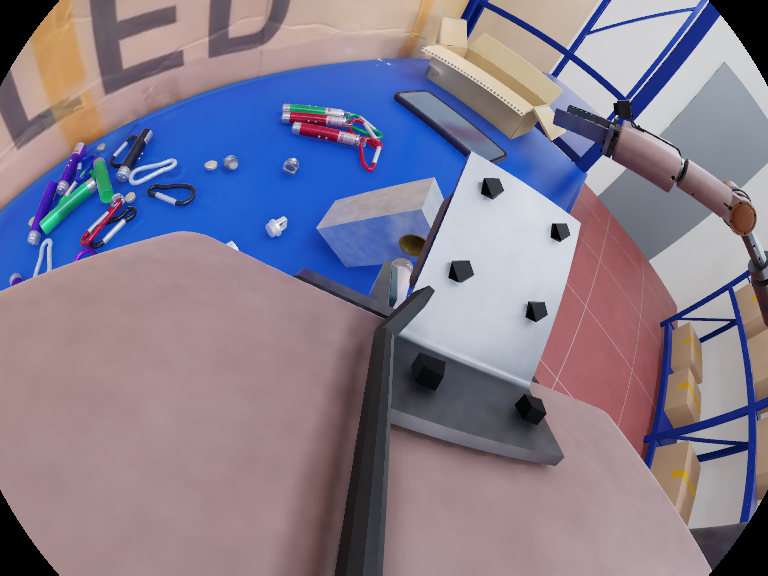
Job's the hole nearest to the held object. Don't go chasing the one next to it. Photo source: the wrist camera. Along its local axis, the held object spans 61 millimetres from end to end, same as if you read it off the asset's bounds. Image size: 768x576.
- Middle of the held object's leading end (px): (402, 264)
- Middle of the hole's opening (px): (414, 245)
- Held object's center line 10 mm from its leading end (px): (399, 276)
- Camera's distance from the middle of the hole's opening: 16.6 cm
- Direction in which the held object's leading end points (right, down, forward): [0.25, -0.67, 0.70]
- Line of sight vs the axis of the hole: 48°
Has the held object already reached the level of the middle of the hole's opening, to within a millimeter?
No
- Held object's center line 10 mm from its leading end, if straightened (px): (397, 278)
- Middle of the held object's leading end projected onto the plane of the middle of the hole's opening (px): (406, 255)
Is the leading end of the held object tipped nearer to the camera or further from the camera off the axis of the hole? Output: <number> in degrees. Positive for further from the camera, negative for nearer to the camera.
12
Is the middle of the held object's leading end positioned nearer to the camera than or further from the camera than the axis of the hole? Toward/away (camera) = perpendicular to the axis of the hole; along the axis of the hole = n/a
Further
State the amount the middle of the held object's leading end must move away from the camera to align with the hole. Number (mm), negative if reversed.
-10.0
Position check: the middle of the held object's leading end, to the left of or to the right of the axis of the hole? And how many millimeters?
Left, 2.2 mm
